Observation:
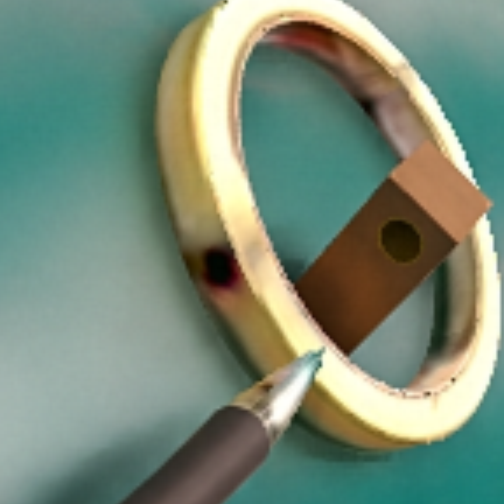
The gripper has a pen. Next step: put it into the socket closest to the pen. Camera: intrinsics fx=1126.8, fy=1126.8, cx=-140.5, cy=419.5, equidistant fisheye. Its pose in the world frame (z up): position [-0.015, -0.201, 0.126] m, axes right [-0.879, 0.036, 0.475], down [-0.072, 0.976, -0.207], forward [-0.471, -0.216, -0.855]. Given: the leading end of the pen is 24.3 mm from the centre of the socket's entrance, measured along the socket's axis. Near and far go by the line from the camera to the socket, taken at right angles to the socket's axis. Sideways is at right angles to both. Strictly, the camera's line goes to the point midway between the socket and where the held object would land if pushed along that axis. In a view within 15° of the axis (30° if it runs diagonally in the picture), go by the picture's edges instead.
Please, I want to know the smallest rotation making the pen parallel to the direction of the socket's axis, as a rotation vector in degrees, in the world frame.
[-1, 1, 0]

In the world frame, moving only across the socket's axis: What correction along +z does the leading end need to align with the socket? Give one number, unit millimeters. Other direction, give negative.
6.6

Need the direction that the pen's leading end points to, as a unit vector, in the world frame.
[-0.83, -0.56, -0.02]

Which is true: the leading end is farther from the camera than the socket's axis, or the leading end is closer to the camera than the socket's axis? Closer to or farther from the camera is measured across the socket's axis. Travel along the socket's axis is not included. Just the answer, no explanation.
farther

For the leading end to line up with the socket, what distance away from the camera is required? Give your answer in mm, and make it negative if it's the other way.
-8.2

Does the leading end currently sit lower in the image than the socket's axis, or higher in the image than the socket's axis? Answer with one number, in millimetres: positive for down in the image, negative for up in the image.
3.0
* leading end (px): (324, 348)
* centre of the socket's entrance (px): (400, 241)
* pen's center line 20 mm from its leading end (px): (263, 412)
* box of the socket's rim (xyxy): [379, 219, 421, 262]
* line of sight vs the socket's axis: 32°
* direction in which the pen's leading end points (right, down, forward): [0.70, -0.48, 0.53]
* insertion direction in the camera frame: [0.71, -0.49, 0.51]
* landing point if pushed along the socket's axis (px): (385, 283)
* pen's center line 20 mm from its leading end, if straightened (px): (261, 413)
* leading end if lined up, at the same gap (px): (339, 303)
